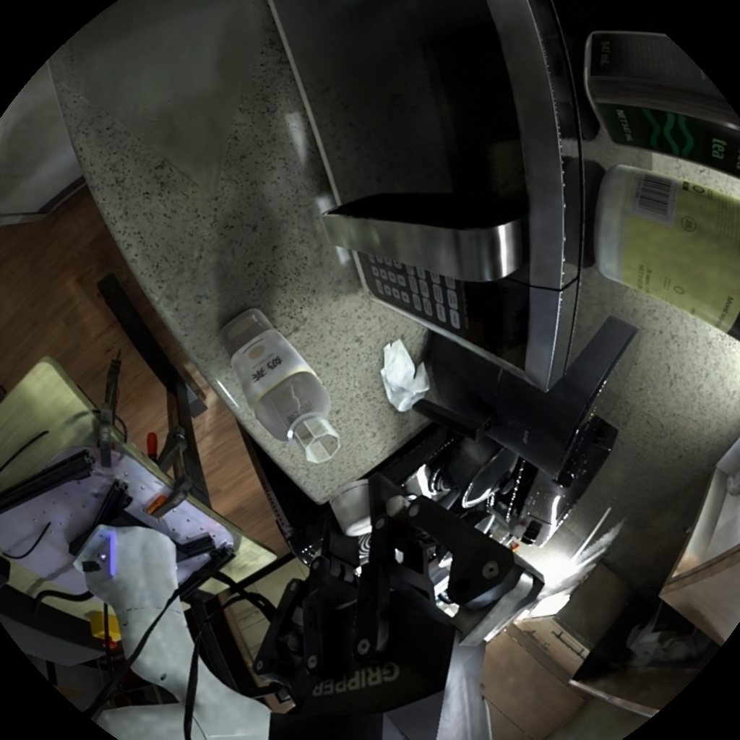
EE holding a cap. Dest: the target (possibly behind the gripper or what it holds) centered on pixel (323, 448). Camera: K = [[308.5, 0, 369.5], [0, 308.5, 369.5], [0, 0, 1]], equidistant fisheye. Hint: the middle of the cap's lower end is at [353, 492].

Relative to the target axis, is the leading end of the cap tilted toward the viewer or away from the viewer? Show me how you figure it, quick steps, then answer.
If it were straight, the cap would be seen about 59° from end-on
It's seen about 65° from end-on
Its rear end leans 65 - 59 = 6° away from the viewer, so its leading end points toward the viewer
=> toward
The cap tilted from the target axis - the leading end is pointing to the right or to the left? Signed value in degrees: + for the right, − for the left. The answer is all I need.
11
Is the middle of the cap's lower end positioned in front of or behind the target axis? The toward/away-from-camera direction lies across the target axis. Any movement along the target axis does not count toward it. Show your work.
Leading end at [353, 492], target at [323, 448]
Gap along the axis ≈ 37.1 mm
Pushed straight on, it lands at [325, 454]
Its miss has a component of 6.3 px away from the viewer
Scale that way ≈ 0.99 px/mm
Offset = 6.3 / 0.99 = 6.4 mm
=> behind
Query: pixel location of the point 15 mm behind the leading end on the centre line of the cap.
[363, 513]
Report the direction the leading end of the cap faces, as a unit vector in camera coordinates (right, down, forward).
[-0.40, -0.60, 0.69]
